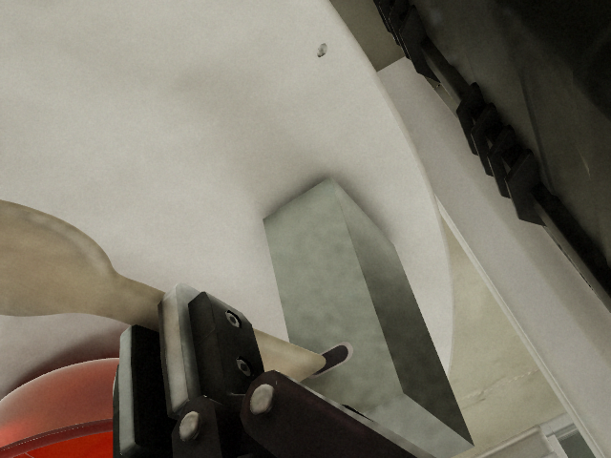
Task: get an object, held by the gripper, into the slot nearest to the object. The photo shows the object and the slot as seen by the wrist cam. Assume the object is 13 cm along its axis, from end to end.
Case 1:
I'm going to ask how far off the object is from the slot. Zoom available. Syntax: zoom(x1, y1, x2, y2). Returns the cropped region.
zoom(230, 300, 360, 430)
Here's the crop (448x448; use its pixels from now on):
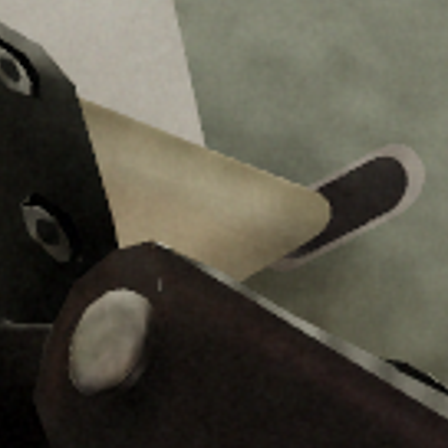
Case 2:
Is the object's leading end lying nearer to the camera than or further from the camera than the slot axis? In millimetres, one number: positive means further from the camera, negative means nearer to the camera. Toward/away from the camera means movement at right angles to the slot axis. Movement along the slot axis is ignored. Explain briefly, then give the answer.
Leading end at (276, 241), slot at (338, 207)
Gap along the axis ≈ 1.1 mm
Pushed straight in, it lands at (282, 245)
Its miss has a component of 25.8 px further from the camera
Scale that way ≈ 8.44 px/mm
Offset = 25.8 / 8.44 = 3.1 mm
Answer: 3.1
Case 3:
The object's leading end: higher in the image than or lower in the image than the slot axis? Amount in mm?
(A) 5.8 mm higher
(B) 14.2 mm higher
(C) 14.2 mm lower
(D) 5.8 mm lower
D
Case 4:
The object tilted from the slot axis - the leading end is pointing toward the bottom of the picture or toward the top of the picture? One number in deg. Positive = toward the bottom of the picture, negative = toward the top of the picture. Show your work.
Leading end at (276, 241)
20 mm back along its center line: (140, 192)
If it were straight, that would be at (154, 161)
The difference has a component of 33.8 px toward the bottom of the picture
At about 11.66 px/mm, that's 33.8 / 11.66 = 2.9 mm
Its rear end leans asin(2.9 / 20) = 8° that way, so its leading end points toward the top of the picture
Answer: -8
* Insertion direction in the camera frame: [0.54, 0.50, 0.68]
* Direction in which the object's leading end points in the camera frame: [0.59, 0.37, 0.71]
